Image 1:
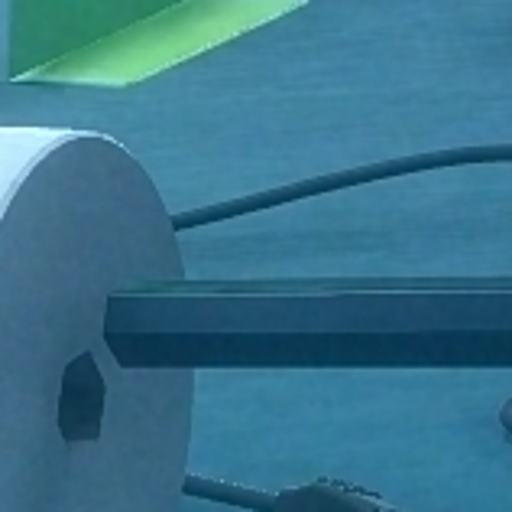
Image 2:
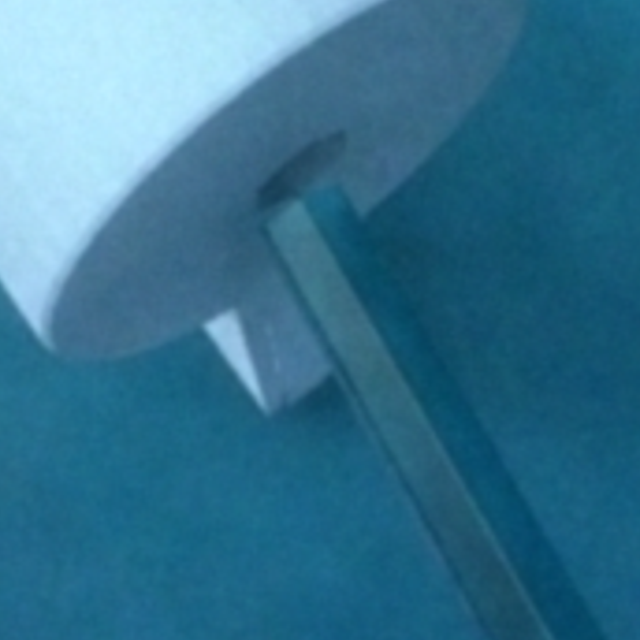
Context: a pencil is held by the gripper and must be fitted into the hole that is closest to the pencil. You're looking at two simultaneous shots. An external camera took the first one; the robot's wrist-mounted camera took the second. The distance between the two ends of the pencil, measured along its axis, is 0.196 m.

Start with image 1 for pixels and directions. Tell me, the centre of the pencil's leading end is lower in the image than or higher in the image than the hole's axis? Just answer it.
Higher

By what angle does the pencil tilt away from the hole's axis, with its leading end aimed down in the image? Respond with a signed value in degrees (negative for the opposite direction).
3

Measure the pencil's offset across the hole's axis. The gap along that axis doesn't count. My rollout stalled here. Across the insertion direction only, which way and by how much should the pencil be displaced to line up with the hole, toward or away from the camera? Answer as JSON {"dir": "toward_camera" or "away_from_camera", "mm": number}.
{"dir": "away_from_camera", "mm": 2.5}

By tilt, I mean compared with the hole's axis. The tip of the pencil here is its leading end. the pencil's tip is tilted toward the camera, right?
no
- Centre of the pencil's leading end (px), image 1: [124, 324]
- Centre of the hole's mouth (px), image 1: [81, 404]
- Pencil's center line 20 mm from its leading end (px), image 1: [305, 322]
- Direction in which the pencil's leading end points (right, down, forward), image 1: [-0.83, 0.00, 0.56]
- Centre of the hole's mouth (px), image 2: [302, 170]
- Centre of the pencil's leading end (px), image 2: [300, 212]
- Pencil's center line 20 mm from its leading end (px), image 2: [421, 425]
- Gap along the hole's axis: 5.2 mm
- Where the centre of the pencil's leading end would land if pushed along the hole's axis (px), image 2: [264, 165]
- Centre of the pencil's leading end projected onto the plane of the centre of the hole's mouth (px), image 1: [75, 321]

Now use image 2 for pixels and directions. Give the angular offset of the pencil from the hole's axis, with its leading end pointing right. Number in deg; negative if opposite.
7

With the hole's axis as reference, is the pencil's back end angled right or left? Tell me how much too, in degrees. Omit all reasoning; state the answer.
7° left

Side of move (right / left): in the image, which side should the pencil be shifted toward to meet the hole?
Right

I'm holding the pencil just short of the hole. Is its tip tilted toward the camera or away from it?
Away from the camera.
